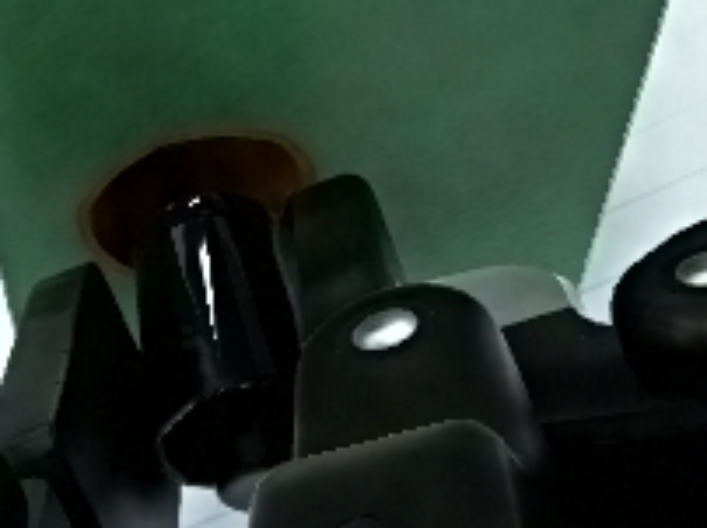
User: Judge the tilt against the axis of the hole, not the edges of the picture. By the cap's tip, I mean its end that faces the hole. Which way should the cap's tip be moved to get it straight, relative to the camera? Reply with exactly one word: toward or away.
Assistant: toward
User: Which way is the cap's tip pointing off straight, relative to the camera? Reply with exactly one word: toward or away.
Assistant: away
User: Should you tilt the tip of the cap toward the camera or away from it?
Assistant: toward
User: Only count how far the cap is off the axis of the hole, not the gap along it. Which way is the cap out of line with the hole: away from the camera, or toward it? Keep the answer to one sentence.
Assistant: It is out of line away from the camera.
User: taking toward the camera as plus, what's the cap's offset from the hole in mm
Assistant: -2.7 mm
